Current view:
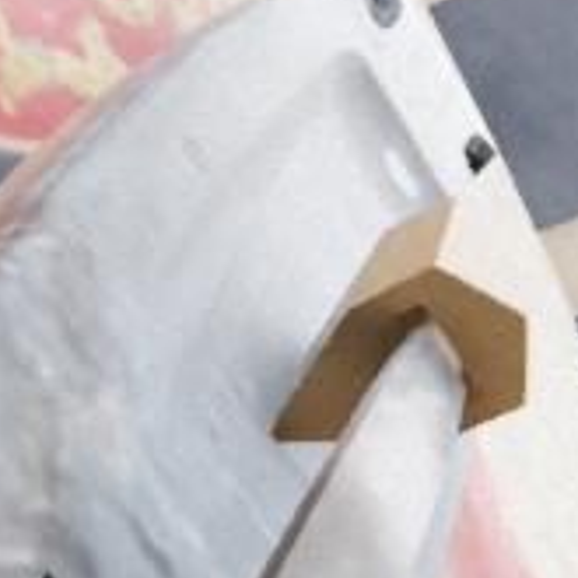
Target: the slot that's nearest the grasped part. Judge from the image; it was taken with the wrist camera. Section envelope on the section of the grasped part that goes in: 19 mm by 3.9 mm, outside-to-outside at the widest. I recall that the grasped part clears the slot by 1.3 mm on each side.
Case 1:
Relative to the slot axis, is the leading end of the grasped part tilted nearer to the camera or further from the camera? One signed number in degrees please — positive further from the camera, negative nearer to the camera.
-4

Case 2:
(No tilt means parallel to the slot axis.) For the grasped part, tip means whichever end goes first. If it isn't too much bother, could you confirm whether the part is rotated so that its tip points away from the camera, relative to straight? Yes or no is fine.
No
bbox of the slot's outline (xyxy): [390, 302, 484, 410]
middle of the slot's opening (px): (438, 357)
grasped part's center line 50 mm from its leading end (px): (371, 509)
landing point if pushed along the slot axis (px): (441, 357)
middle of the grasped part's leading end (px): (440, 359)
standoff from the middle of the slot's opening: 0.9 mm
